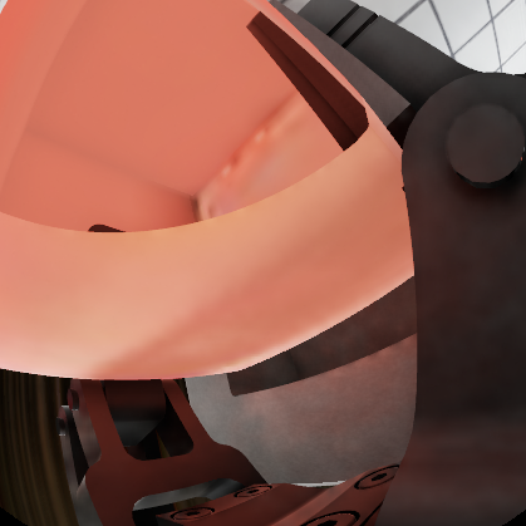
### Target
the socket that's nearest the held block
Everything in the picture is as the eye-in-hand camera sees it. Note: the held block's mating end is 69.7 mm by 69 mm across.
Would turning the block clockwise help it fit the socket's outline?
Yes.
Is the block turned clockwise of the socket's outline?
No.
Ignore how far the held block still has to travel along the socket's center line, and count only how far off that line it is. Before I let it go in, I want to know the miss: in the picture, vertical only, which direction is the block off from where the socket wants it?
Up
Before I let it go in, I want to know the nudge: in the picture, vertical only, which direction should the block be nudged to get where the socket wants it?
Down
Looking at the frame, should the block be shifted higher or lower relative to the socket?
Lower
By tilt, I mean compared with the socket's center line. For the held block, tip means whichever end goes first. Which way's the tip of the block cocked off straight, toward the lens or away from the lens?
Away
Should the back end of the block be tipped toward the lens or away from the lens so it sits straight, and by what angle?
Away from the lens, 2°
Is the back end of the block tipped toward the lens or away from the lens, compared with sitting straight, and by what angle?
Toward the lens, 2°
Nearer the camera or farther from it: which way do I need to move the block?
Nearer the camera.
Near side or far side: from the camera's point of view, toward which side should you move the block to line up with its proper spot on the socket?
Near side
